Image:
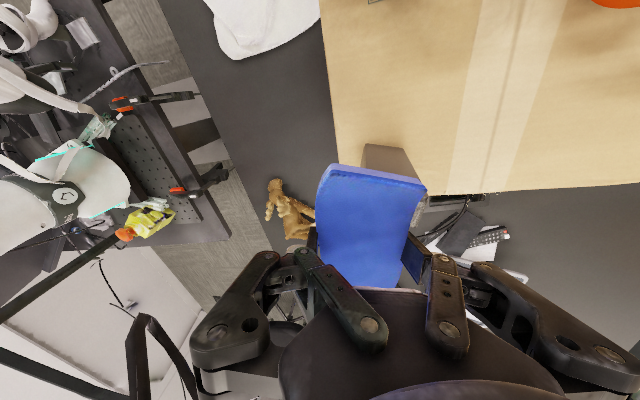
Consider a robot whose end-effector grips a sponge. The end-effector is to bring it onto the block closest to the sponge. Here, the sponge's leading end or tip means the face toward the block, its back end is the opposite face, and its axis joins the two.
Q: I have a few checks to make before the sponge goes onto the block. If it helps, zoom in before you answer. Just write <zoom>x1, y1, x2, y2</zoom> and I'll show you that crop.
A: <zoom>220, 120, 450, 350</zoom>
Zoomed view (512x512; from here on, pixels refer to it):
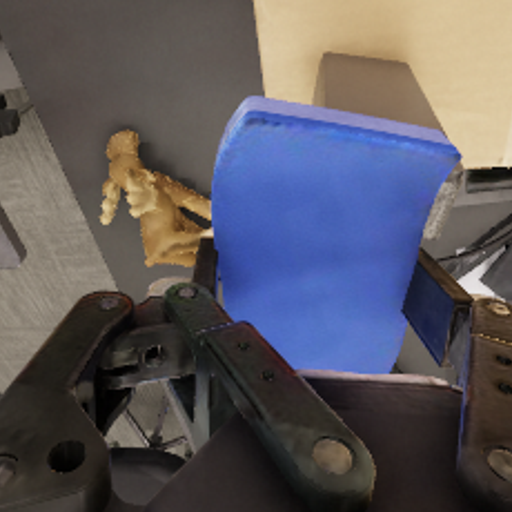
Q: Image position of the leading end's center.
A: (307, 249)
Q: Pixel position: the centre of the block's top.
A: (383, 198)
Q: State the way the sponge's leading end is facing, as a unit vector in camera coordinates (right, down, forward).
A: [0.04, -0.46, 0.89]
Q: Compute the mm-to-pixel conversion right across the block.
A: 2.9
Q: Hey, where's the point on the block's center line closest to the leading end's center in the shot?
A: (387, 217)
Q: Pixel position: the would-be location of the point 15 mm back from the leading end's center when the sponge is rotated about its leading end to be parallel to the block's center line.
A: (306, 278)
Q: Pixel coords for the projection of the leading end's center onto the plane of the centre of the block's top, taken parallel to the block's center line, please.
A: (308, 230)
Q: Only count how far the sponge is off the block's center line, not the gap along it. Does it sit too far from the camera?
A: Yes.
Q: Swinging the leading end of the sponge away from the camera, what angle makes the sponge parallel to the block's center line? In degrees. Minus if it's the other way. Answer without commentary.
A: -2
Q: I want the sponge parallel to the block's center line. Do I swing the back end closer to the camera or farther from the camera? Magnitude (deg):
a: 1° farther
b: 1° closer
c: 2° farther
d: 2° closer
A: c
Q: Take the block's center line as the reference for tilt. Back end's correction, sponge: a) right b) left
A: b
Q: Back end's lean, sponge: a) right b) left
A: a
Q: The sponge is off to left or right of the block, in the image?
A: Left
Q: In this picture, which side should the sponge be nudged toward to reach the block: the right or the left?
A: It should be nudged toward the right.
